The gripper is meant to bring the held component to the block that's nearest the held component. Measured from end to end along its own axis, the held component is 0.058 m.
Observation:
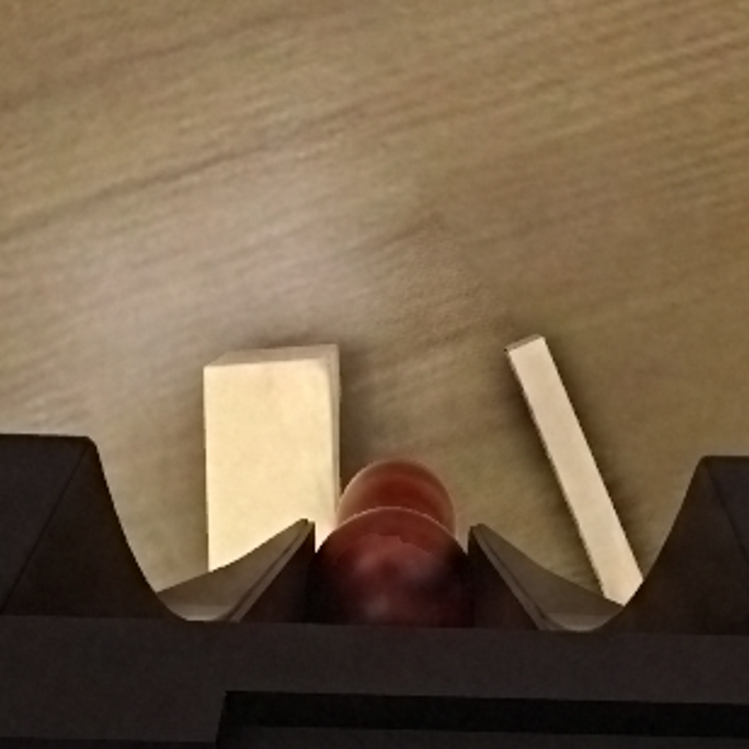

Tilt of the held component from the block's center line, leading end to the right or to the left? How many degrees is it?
1° right

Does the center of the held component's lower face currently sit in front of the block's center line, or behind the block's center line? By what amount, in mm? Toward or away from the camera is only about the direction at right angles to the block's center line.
9 mm in front

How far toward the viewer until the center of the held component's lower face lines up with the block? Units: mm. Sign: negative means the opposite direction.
-9
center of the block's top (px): [271, 503]
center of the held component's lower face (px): [396, 517]
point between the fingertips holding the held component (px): [385, 542]
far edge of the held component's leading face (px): [380, 577]
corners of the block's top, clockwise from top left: [201, 366], [329, 357], [343, 645], [210, 656]
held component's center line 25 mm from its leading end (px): [393, 556]
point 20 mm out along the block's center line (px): [256, 531]
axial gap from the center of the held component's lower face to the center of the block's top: 16 mm
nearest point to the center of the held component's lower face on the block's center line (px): [260, 524]
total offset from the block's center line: 28 mm
